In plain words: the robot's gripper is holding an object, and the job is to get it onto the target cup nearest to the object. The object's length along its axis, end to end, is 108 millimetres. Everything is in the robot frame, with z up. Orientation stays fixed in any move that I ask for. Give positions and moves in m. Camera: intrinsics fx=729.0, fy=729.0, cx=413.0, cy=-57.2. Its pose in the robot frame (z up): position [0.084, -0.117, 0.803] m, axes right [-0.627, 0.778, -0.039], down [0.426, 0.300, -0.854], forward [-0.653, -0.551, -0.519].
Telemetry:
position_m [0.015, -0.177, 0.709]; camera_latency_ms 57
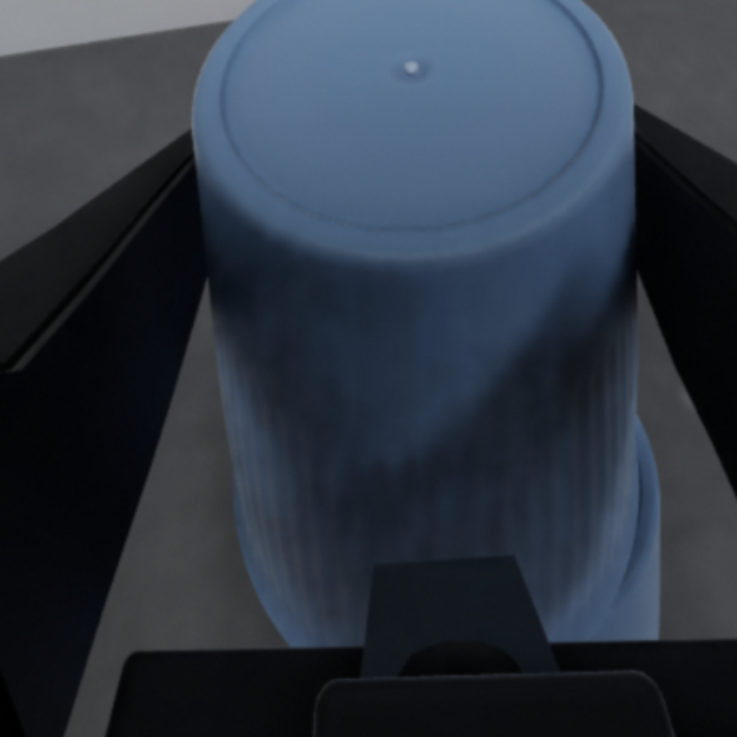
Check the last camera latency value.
57 ms

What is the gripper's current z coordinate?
0.709
